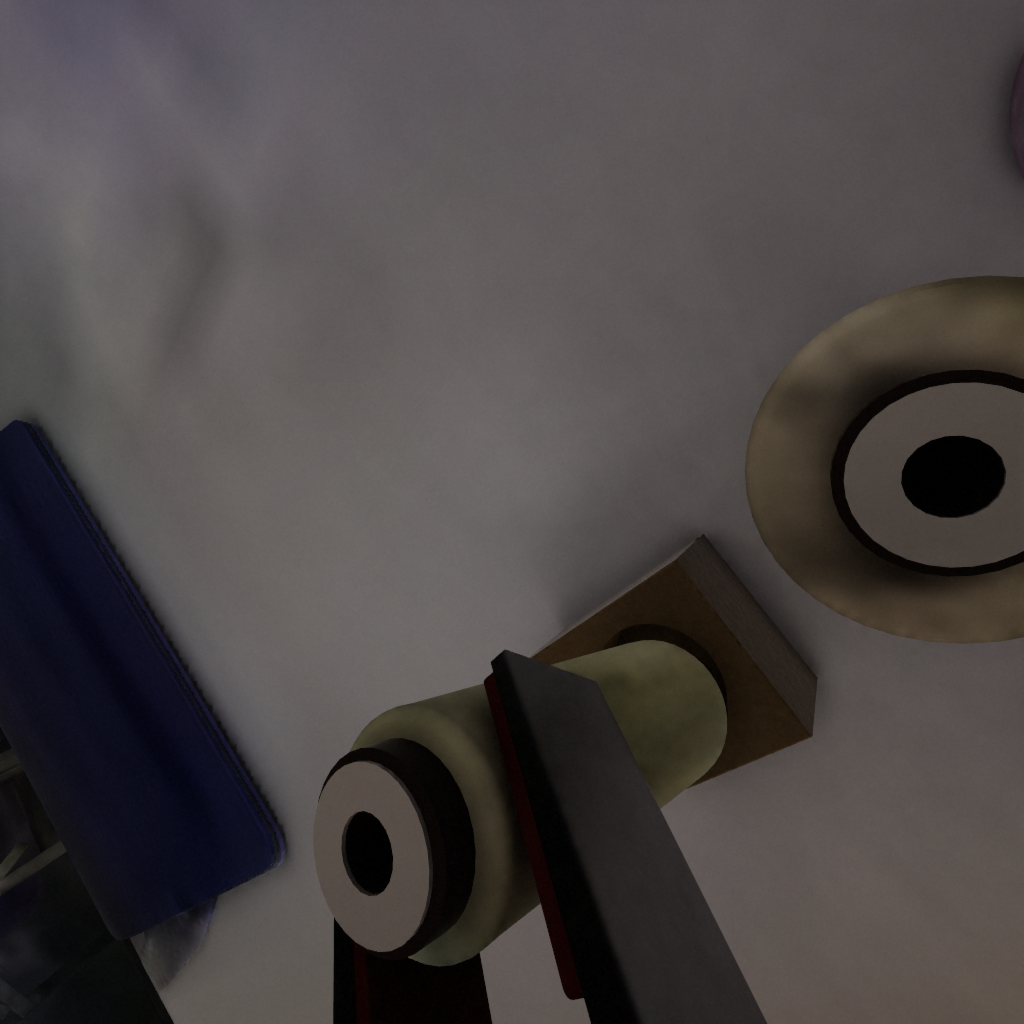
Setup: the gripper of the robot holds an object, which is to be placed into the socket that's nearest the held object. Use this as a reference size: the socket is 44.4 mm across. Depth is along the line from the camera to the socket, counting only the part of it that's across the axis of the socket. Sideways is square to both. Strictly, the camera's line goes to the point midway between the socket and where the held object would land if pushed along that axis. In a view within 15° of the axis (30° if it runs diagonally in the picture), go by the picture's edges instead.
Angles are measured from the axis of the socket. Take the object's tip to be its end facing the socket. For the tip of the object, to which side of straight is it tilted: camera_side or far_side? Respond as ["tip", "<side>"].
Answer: ["tip", "far_side"]
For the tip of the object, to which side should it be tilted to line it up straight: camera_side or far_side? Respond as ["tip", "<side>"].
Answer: ["tip", "camera_side"]
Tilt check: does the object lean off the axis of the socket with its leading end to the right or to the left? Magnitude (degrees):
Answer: 11.7° right
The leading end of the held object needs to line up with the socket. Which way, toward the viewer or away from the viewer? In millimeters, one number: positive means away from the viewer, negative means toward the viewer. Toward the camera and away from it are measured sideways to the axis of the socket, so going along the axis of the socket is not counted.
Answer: 3.1
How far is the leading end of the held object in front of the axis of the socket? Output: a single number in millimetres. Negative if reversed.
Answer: 3.1
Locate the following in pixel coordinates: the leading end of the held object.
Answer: (663, 706)
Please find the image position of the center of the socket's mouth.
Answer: (657, 686)
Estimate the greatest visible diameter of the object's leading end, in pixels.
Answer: 135
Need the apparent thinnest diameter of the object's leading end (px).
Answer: 114
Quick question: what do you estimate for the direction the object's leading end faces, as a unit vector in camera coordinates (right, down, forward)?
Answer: [0.57, 0.12, 0.81]
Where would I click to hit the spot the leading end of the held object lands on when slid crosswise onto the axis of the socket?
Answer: (646, 704)
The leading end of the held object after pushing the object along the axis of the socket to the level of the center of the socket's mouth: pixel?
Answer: (674, 688)
